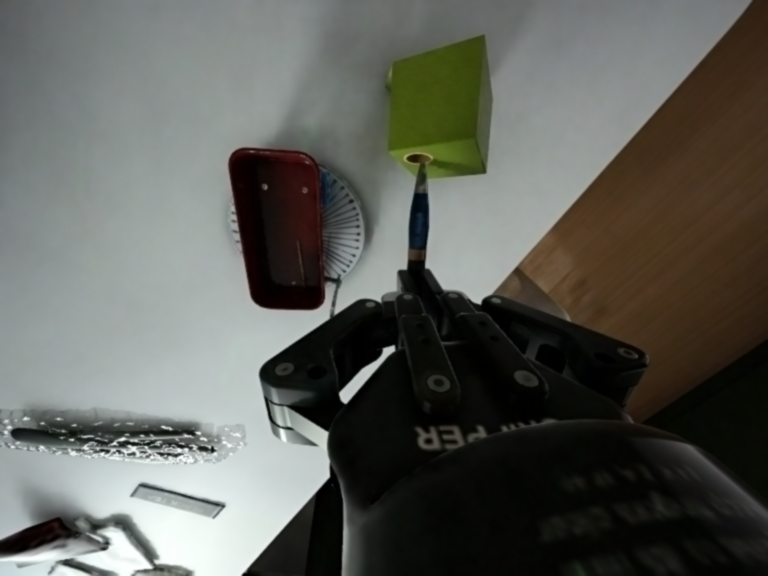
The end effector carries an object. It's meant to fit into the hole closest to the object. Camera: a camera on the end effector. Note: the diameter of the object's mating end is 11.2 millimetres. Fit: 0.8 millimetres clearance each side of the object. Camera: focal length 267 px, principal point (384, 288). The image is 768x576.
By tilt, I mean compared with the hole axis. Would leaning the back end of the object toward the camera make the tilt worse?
No

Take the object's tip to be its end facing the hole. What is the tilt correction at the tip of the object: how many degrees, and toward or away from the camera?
15.4° away from the camera
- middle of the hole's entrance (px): (418, 158)
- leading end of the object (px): (422, 162)
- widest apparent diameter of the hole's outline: 25 px
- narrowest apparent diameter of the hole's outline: 10 px
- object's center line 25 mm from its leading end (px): (419, 212)
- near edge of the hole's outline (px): (418, 153)
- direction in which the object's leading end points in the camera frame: [0.02, -0.93, -0.35]
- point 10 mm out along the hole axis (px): (417, 178)
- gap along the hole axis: 1.8 mm
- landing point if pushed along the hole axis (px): (423, 158)
